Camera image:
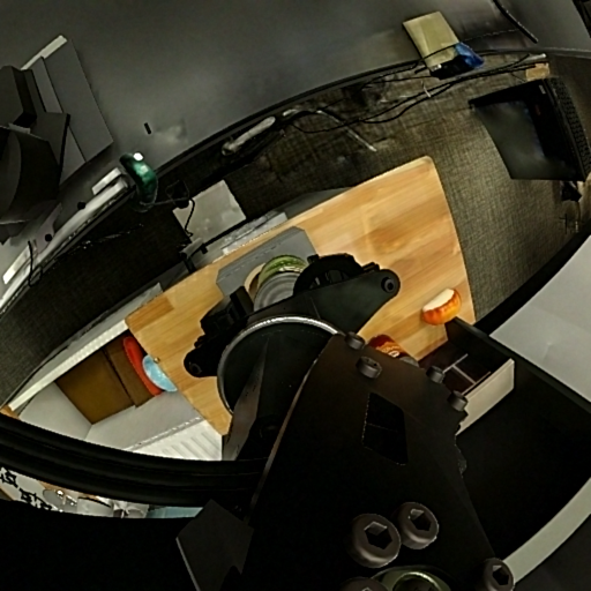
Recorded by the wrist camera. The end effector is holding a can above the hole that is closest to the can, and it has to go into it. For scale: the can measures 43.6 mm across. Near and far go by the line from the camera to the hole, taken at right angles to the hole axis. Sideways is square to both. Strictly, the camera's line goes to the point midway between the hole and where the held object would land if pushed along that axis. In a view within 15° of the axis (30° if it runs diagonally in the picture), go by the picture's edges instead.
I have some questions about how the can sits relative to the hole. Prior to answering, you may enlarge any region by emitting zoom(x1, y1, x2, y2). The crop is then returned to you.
zoom(170, 200, 340, 370)
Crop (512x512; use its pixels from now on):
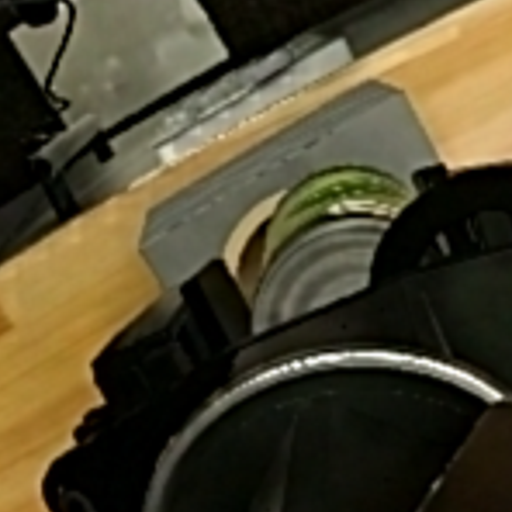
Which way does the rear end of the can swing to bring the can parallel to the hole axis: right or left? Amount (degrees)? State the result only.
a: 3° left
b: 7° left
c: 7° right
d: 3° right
c
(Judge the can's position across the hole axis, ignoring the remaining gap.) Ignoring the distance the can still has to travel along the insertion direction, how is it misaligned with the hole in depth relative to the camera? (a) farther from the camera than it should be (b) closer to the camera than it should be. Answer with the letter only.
b
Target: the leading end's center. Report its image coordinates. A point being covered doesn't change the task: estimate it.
(348, 243)
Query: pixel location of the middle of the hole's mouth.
(315, 278)
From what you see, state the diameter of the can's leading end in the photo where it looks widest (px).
165 px
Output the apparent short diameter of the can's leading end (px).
157 px
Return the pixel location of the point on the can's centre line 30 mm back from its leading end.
(353, 279)
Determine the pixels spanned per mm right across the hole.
3.5
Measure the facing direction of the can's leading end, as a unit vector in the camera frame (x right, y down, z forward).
[-0.07, -0.32, 0.94]
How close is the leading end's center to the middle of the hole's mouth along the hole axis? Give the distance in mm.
Hard to tell from this far: about 13 to 39 mm. A closer look would settle it.
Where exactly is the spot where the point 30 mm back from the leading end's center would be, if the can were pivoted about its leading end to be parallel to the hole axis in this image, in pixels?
(370, 276)
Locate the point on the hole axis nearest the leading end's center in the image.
(323, 295)
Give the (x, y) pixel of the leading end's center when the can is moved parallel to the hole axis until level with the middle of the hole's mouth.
(339, 229)
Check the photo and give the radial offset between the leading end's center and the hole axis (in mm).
15.7 mm
